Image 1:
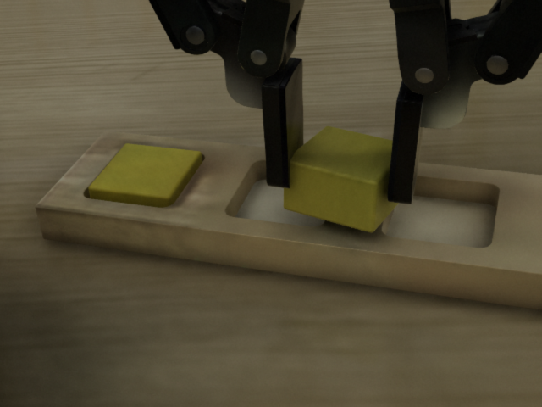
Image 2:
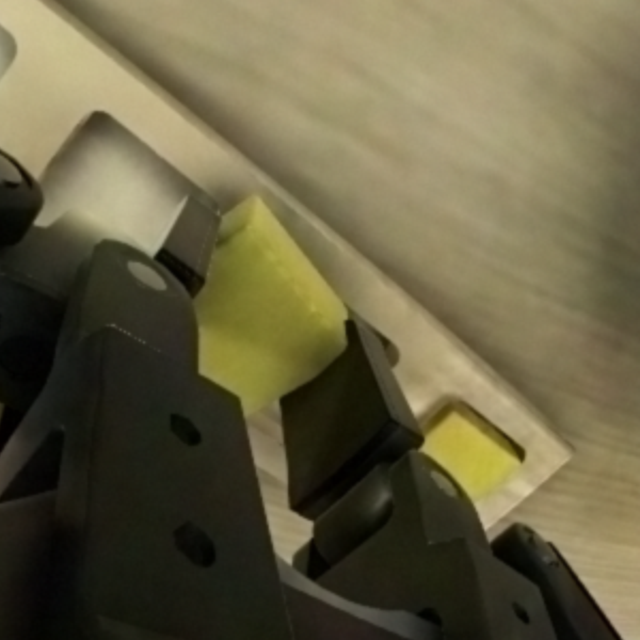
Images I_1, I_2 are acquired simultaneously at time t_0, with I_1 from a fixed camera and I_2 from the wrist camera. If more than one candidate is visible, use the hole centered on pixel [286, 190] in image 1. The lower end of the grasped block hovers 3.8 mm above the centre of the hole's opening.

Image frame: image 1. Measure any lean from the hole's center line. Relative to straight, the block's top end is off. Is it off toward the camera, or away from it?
away
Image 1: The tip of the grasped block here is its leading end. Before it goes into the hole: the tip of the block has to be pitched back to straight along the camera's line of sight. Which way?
Away from the lens
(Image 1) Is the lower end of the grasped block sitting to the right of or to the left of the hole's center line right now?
Right
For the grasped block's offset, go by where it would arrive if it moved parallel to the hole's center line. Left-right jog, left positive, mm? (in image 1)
20 mm
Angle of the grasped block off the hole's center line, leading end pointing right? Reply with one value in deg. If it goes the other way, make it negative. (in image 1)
-4
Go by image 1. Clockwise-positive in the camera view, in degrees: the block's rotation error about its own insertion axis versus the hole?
12°
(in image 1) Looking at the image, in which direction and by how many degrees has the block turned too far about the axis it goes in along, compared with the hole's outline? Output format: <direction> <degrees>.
clockwise 12
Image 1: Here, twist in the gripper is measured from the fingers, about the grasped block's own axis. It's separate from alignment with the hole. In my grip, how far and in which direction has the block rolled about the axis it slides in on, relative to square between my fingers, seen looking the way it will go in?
14° clockwise
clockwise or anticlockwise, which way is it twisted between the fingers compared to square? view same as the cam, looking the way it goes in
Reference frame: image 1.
clockwise
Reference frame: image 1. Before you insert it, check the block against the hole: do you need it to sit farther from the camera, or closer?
Farther
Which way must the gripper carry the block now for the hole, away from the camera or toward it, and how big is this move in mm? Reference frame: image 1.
Away from the camera, 13 mm.
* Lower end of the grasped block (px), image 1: (346, 201)
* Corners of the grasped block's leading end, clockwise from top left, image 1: (281, 209), (324, 171), (409, 193), (372, 235)
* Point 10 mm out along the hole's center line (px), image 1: (285, 165)
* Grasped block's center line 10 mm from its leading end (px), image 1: (348, 173)
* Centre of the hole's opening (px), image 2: (297, 370)
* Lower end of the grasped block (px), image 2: (242, 293)
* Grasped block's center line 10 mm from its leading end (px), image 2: (237, 318)
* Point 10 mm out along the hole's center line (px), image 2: (301, 394)
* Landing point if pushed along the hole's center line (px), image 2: (241, 286)
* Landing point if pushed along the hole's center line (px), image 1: (347, 211)
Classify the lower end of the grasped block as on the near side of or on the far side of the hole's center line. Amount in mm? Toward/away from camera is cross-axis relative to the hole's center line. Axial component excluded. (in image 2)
22 mm to the near side
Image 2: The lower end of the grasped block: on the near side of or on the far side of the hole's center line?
Near side
